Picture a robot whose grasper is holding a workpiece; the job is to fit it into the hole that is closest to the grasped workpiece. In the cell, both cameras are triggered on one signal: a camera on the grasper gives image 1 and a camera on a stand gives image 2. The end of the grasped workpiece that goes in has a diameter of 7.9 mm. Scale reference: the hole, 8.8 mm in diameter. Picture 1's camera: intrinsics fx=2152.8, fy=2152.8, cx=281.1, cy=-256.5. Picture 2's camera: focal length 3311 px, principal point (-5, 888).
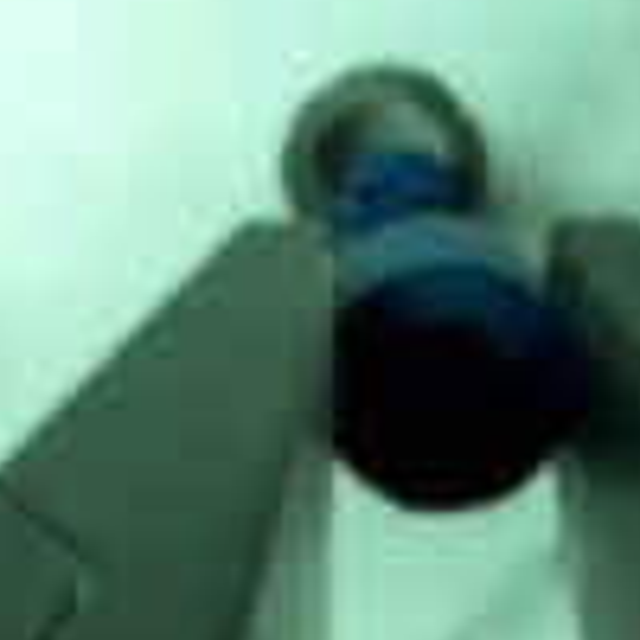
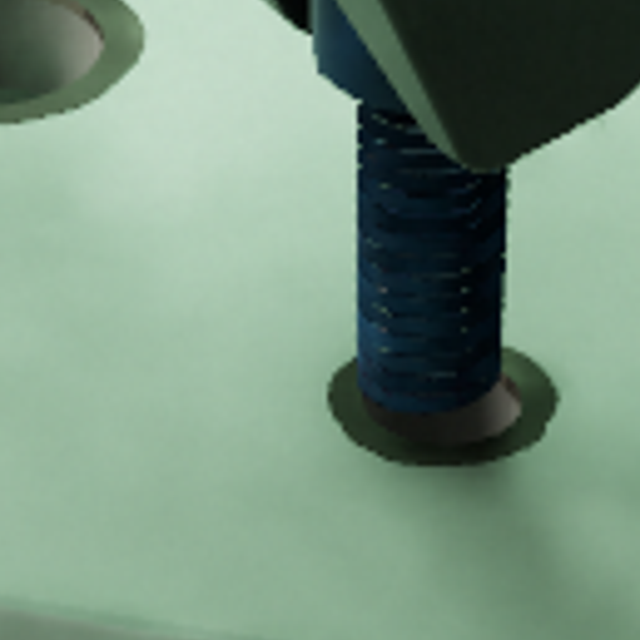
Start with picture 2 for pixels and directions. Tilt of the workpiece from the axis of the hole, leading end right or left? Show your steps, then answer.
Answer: Leading end at (428, 372)
10 mm back along its center line: (431, 218)
If it were straight, that would be at (440, 213)
The difference has a component of 8.0 px left
At about 19.17 px/mm, that's 8.0 / 19.17 = 0.4 mm
Its rear end leans asin(0.4 / 10) = 2° that way, so its leading end points right
Answer: right

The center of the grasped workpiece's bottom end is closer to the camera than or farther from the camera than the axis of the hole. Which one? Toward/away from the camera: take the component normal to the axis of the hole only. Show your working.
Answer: Picture 2: leading end at (428, 372), hole at (441, 398)
Picture 1: leading end at (402, 210), hole at (383, 171)
Let g be the gap along the axis, d the offset away from picture 2's camera, and s the offset to the right in picture 2
s ≈ -0.8 mm
In picture 2 it looks 1.3 mm out along the axis: 0.83 g + 0.56 d = 1.3
In picture 1 it looks 2.5 mm out along the axis: 0.23 g - 0.73 d - 0.64 s = 2.5
Solving: g = 2.8 mm, d = -1.8 mm
Answer: closer

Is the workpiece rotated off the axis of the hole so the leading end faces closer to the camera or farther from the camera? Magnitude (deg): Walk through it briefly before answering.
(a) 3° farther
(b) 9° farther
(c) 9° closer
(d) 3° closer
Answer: If it were straight, the workpiece would be seen about 56° from end-on
It's seen about 53° from end-on
Its rear end leans 56 - 53 = 3° closer to the camera, so its leading end points farther from the camera
Answer: a

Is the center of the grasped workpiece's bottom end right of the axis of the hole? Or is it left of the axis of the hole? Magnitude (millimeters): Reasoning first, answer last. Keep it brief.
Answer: Leading end at (428, 372), hole at (441, 398)
Gap along the axis ≈ 2.8 mm
Pushed straight in, it lands at (425, 416)
Its miss has a component of 15.0 px left
Scale that way ≈ 18.19 px/mm
Offset = 15.0 / 18.19 = 0.8 mm
Answer: left, 0.8 mm

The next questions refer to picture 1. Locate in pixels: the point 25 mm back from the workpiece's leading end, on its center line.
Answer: (441, 367)

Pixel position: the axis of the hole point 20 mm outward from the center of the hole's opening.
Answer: (404, 257)

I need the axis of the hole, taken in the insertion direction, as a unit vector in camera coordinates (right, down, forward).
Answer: [0.00, -0.03, 1.00]

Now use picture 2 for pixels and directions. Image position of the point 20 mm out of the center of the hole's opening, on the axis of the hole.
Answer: (467, 74)

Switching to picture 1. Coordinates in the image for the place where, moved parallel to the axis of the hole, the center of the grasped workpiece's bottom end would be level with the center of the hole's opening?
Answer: (399, 199)
